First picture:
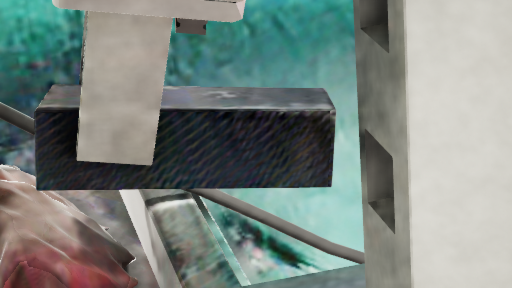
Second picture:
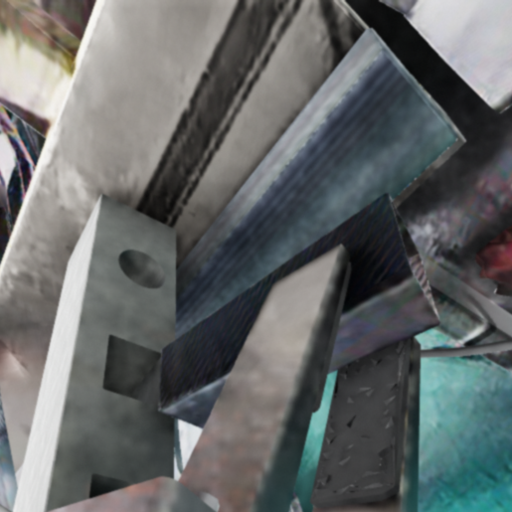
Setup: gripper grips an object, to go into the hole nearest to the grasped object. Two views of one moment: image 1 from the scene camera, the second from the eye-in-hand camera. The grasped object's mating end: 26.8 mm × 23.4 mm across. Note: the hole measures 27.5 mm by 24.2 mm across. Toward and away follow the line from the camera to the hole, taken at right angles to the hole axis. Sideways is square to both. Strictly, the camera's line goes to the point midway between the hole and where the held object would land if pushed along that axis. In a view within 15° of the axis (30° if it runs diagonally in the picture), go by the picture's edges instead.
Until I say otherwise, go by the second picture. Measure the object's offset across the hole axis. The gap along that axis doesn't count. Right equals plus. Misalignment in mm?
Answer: 18.2 mm
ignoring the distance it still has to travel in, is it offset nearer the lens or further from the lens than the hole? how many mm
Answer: nearer the lens, 3.4 mm
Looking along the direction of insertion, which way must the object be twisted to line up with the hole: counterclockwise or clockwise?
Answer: clockwise
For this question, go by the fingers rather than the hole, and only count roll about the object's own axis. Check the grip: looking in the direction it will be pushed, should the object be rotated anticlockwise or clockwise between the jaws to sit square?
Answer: It should be rotated clockwise between the jaws.
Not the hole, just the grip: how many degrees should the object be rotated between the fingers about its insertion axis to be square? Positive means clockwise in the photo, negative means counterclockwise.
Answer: 20.7°
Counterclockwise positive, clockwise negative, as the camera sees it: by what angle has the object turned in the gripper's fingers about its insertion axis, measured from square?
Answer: 20.7°
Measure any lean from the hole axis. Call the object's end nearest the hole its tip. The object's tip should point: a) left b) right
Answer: b
